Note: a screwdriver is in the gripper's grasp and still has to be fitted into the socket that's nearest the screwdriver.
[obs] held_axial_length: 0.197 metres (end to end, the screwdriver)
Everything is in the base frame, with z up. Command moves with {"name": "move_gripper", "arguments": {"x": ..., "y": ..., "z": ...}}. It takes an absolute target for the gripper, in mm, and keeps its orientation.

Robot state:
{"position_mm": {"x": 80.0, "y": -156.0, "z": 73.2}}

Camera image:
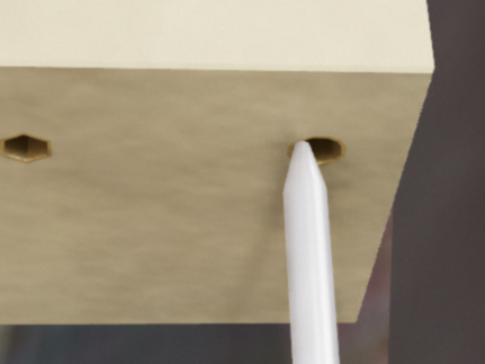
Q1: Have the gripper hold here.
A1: {"name": "move_gripper", "arguments": {"x": 80.0, "y": -156.0, "z": 73.2}}
